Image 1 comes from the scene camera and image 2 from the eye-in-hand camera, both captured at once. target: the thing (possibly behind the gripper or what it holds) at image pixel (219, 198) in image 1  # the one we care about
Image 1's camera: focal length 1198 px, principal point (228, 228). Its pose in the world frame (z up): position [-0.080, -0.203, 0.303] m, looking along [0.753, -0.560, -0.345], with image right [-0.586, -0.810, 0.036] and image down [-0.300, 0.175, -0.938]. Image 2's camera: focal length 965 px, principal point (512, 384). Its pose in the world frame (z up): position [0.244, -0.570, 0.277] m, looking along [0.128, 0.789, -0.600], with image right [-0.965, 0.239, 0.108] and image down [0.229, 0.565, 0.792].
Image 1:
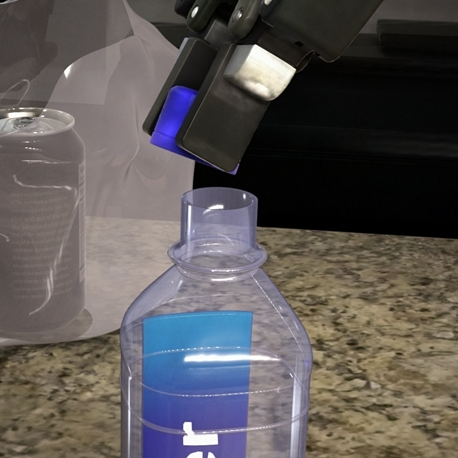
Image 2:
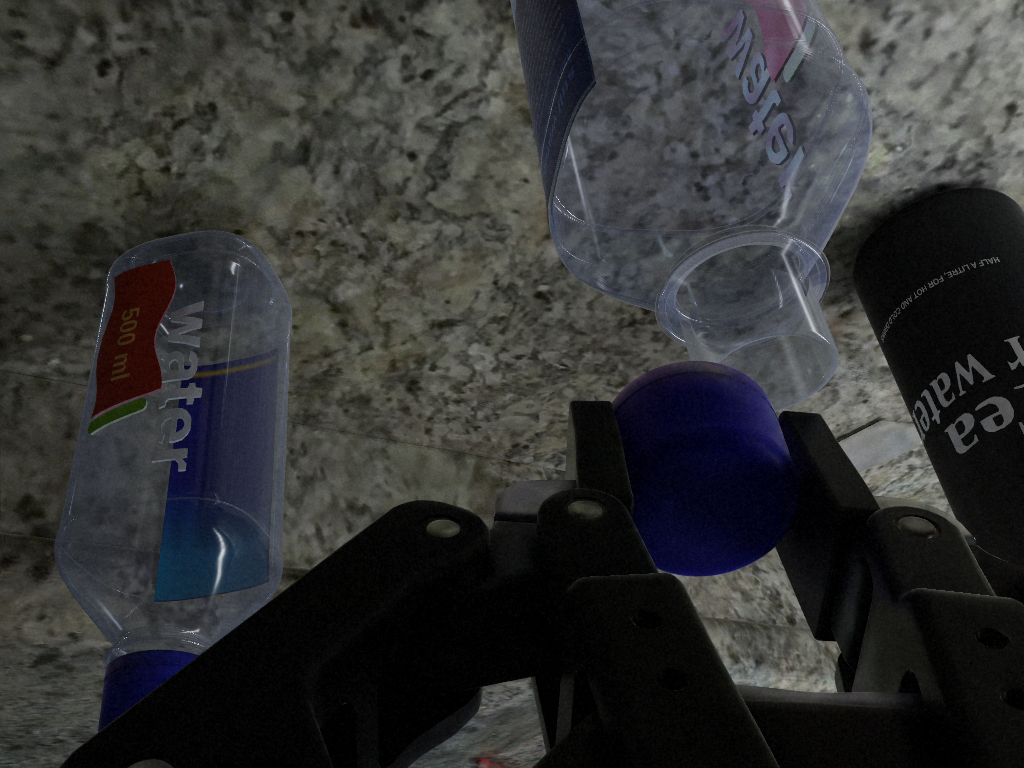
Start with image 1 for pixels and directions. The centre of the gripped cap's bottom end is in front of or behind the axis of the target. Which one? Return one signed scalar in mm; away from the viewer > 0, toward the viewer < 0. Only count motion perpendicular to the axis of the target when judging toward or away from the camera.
13.6

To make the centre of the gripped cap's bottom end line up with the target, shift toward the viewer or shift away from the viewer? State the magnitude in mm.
13.6 mm toward

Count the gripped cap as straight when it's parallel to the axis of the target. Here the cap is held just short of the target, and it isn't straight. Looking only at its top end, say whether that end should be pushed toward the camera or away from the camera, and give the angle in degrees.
Toward the camera, 16°

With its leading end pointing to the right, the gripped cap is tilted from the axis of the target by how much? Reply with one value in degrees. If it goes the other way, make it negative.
-19

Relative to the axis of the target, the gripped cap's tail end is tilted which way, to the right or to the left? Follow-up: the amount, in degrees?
19° right
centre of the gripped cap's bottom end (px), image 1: (192, 159)
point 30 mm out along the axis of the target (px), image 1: (222, 109)
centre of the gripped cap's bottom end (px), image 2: (688, 437)
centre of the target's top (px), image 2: (768, 375)
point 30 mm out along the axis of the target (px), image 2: (818, 521)
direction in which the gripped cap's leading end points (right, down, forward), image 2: [0.03, -0.49, 0.87]
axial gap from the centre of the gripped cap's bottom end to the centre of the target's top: 9.1 mm
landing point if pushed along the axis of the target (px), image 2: (677, 395)
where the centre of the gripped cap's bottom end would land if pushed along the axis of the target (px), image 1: (191, 184)
